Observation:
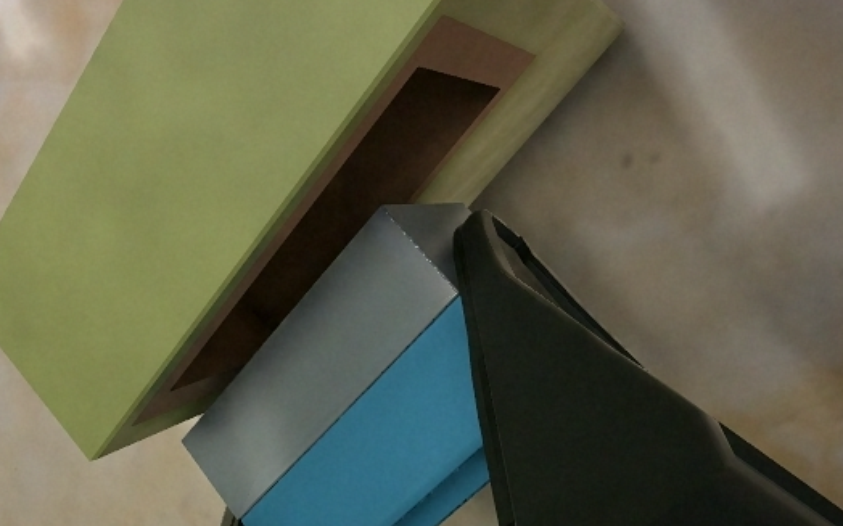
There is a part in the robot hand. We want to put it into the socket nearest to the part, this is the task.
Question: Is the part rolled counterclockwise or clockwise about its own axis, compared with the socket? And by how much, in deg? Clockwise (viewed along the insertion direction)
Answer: counterclockwise, 0.8 degrees
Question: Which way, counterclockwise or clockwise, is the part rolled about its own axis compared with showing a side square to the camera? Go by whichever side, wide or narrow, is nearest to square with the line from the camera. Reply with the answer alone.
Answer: counterclockwise
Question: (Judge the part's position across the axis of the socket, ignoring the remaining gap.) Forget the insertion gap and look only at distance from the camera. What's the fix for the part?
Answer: Move it toward the camera.
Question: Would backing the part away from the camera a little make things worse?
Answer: Yes
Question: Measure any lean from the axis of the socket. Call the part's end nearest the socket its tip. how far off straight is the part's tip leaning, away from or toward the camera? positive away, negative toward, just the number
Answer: +2.3°
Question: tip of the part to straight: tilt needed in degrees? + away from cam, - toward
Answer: -2.3°
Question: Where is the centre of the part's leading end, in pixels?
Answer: [321, 321]
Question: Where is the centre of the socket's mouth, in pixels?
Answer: [337, 238]
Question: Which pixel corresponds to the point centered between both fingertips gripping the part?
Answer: [408, 393]
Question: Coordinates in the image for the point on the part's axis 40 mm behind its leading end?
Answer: [456, 487]
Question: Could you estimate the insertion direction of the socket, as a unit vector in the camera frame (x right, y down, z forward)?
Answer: [-0.67, -0.71, 0.21]
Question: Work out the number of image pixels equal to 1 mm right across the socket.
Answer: 6.0
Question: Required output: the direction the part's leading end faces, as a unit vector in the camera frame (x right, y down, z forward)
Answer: [-0.63, -0.74, 0.25]
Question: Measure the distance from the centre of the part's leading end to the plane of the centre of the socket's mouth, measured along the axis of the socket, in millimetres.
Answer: 3.2 mm
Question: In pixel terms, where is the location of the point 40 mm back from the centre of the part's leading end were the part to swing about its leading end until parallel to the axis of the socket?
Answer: [465, 479]
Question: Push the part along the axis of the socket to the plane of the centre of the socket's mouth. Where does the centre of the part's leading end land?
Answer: [310, 309]
